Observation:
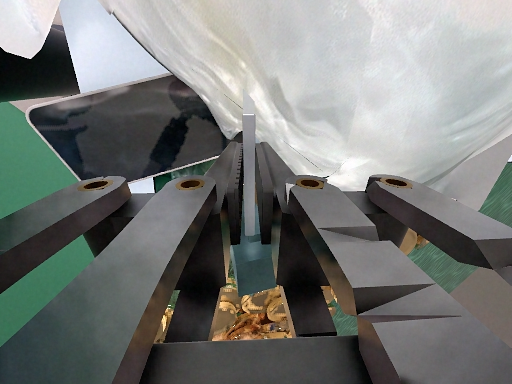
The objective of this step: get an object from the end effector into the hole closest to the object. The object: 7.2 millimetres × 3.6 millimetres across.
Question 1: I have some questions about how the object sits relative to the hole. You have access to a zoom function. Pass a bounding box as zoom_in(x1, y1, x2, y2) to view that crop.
zoom_in(200, 190, 300, 290)
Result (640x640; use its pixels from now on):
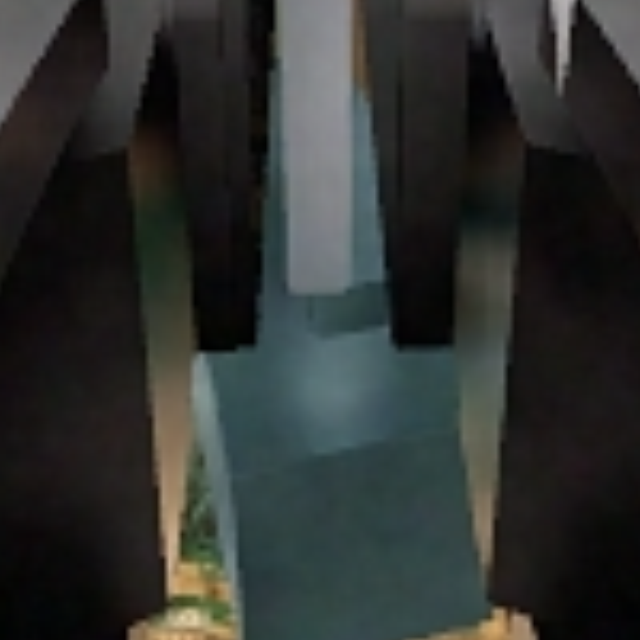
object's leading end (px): (318, 285)
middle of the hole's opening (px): (353, 308)
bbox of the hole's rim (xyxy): [300, 278, 408, 341]
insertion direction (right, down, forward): [-0.01, 0.85, 0.52]
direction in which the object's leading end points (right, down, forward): [-0.01, 0.89, 0.45]
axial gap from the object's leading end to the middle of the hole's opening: 2 mm
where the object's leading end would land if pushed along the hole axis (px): (318, 296)
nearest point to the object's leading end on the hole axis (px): (353, 297)
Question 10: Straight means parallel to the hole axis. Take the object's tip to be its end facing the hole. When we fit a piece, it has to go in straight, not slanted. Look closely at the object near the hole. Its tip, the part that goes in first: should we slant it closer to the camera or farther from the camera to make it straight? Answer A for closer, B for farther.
B
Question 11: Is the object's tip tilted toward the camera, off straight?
Yes.
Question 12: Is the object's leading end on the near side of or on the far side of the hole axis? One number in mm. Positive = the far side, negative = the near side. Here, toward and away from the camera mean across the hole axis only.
2
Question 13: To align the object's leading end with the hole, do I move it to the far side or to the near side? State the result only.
near side
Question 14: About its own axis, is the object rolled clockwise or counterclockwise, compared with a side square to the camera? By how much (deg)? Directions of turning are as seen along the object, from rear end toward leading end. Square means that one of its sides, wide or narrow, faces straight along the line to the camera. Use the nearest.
Unclear from this view: somewhere between 7.0 deg clockwise and 27.0 deg counterclockwise. A closer look or another angle would help.
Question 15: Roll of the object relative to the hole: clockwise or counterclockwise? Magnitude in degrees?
Can't tell exactly from this view: somewhere between 39.0 deg clockwise and 6.0 deg clockwise. I'd look again from closer, or from another side.
